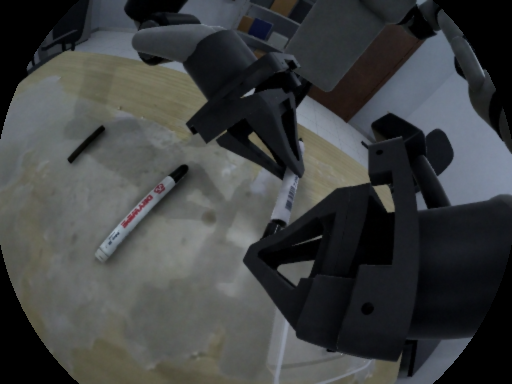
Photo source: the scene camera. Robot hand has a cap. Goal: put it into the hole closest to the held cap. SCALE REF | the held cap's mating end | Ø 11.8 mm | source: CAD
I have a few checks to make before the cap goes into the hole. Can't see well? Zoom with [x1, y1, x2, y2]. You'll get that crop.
[220, 170, 320, 270]
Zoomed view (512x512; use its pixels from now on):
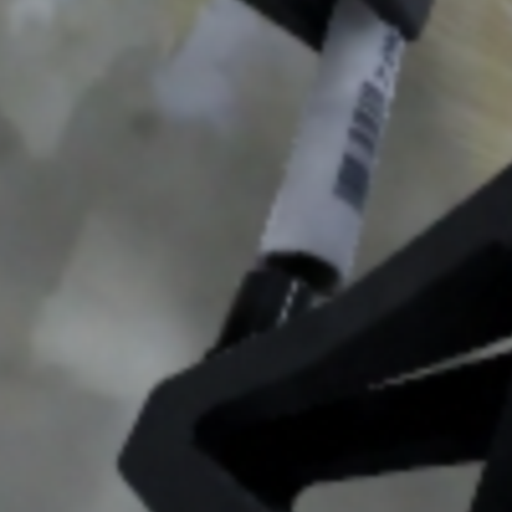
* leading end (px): (278, 287)
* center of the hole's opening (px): (300, 274)
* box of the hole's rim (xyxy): [262, 252, 339, 295]
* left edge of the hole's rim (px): (262, 263)
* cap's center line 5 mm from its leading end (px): (268, 316)
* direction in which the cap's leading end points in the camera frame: [0.35, -0.76, 0.55]
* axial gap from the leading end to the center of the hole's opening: 3 mm
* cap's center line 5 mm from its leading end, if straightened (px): (270, 315)
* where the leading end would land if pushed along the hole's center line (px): (284, 270)
